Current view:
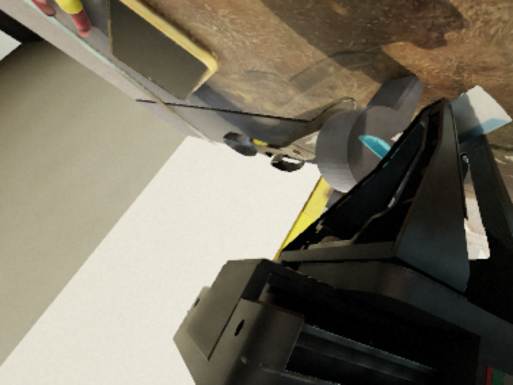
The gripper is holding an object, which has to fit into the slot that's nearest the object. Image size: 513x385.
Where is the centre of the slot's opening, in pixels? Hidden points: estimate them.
[384, 151]
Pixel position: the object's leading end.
[408, 150]
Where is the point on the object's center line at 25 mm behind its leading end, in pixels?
[446, 129]
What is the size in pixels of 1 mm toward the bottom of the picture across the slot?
2.0
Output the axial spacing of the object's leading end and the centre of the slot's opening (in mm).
8 mm
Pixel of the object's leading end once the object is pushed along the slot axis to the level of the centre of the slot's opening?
[397, 150]
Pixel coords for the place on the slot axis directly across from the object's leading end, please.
[395, 151]
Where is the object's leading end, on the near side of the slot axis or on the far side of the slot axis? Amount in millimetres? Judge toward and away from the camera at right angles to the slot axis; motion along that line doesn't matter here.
Far side, 9 mm
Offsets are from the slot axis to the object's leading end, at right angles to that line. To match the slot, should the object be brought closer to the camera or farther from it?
Closer
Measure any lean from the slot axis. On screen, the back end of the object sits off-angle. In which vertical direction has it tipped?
Up
